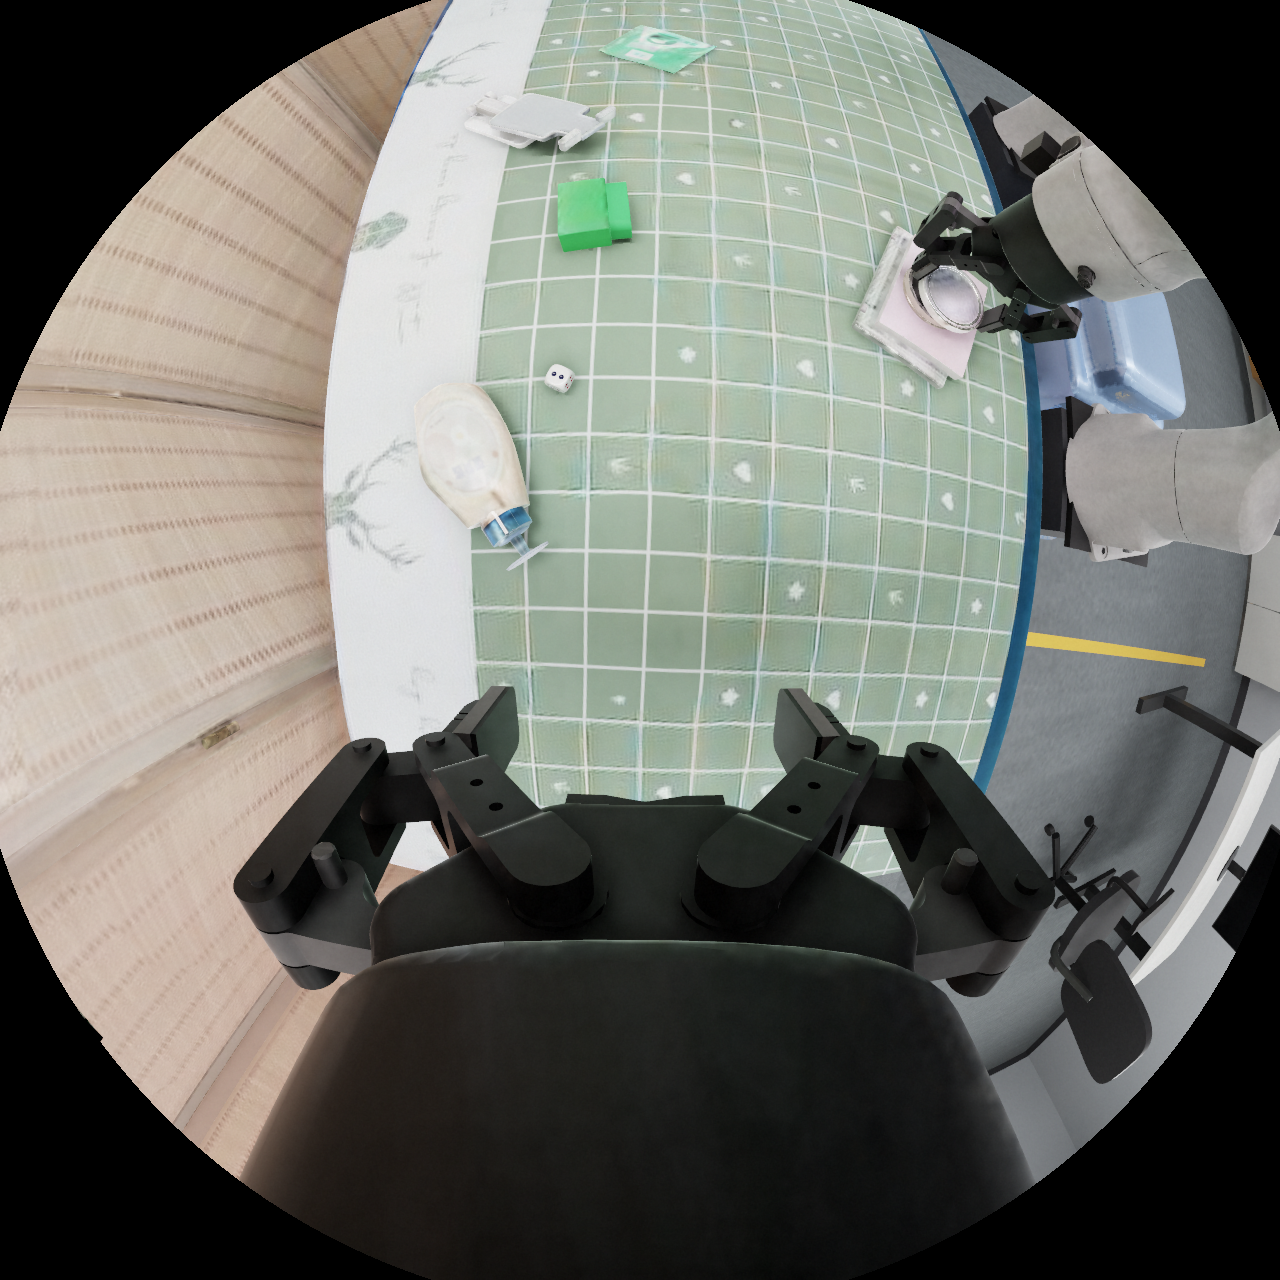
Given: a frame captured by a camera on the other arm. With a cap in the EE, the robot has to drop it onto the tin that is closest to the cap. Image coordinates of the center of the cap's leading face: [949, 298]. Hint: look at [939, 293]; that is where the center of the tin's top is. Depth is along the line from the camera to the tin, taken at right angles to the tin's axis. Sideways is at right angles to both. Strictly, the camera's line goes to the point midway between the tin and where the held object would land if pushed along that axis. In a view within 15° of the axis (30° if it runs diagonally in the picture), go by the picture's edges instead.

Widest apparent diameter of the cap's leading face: 77 px
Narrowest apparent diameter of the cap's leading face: 49 px
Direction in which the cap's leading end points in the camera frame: [0.04, -0.33, 0.94]
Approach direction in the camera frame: [0.01, -0.27, 0.96]
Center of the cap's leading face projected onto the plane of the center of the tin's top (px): [947, 300]
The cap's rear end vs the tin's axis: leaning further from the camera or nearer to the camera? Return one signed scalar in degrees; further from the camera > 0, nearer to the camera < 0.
-4
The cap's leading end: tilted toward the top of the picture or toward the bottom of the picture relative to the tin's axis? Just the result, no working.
Up
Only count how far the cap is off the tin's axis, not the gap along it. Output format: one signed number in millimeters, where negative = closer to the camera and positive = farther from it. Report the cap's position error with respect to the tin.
3.6
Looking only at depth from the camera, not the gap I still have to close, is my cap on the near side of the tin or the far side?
It's on the far side.
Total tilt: 4°
